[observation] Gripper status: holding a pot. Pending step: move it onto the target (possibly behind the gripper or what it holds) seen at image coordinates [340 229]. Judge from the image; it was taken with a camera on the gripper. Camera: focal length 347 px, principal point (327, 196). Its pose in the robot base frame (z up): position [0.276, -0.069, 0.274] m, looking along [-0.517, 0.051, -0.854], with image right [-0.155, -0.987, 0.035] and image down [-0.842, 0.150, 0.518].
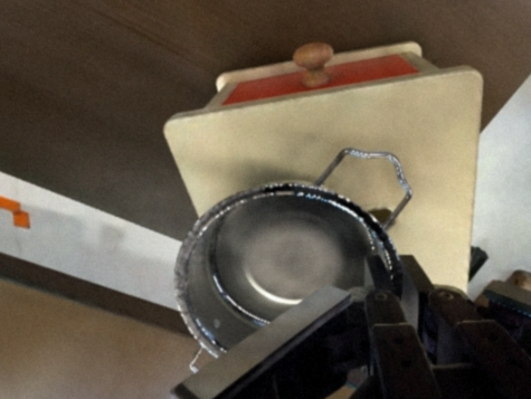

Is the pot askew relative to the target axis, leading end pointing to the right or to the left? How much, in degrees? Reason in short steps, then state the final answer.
Leading end at (294, 259)
20 mm back along its center line: (291, 280)
If it were straight, that would be at (291, 287)
The difference has a component of 0.2 px to the left
At about 2.16 px/mm, that's 0.2 / 2.16 = 0.1 mm
Its rear end leans asin(0.1 / 20) = 0° that way
Answer: 0°
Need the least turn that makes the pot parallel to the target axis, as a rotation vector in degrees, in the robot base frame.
[-2, -12, 0]
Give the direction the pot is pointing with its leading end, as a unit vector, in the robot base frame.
[-0.21, 0.03, -0.98]
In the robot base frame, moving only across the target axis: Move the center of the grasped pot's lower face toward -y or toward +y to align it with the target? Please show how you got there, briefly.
Move to the right ≈ 24.9 mm, along [-0.16, -0.99, 0.00]
Move away from the viewer ≈ -4.5 mm, along [-0.99, 0.16, 0.00]
y: 24.9 × -0.99 + -4.5 × 0.16 = -25.4 mm
Answer: -y
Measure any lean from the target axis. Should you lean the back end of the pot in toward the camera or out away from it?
away
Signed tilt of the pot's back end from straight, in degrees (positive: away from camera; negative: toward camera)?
-12°
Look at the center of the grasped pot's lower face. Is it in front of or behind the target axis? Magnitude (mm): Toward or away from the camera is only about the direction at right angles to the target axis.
4.5 mm behind
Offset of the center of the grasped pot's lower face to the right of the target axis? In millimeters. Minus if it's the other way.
-24.9
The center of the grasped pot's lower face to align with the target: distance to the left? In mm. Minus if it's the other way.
-24.9
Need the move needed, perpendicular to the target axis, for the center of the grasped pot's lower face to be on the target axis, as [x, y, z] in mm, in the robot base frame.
[0.6, -25.3, 0.0]
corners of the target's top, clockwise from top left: (156, 124), (486, 68), (467, 303), (246, 333)
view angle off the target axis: 37°
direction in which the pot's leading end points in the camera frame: [-0.03, -0.32, 0.95]
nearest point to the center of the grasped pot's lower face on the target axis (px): (342, 251)
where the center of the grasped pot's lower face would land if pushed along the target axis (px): (295, 237)
